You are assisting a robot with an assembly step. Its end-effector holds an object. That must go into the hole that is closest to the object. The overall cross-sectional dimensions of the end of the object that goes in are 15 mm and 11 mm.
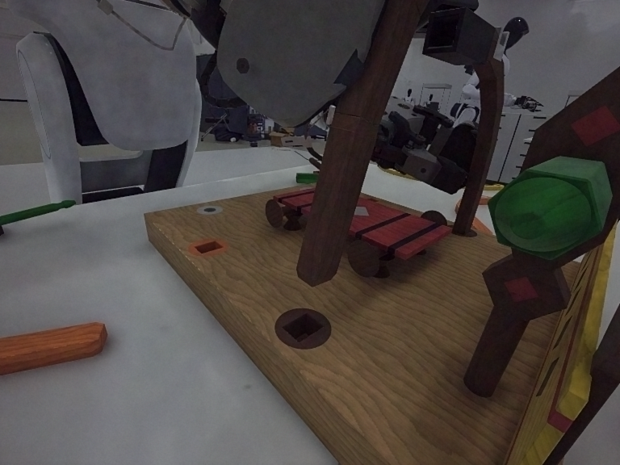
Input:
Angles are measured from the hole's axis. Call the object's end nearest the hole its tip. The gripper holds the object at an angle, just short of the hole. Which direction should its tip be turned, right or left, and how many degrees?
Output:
Right, 9 degrees
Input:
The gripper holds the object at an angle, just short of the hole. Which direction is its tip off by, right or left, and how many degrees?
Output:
Left, 9 degrees
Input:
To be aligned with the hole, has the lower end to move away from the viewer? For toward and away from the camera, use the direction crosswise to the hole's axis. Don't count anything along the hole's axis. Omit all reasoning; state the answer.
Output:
Yes
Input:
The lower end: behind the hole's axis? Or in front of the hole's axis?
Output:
In front
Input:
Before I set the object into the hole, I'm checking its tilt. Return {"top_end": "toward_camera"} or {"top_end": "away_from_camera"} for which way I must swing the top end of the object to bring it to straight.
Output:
{"top_end": "toward_camera"}
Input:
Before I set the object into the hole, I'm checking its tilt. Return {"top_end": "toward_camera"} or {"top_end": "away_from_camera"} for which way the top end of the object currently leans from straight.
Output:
{"top_end": "away_from_camera"}
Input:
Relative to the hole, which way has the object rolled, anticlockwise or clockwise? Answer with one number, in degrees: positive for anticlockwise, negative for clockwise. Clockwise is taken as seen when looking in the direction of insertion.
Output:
4
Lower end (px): [314, 278]
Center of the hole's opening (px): [303, 326]
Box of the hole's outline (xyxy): [283, 313, 323, 341]
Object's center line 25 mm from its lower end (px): [328, 226]
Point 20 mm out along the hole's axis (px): [305, 293]
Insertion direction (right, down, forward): [-0.07, 0.91, 0.42]
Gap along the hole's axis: 31.3 mm
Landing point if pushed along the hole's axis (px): [309, 333]
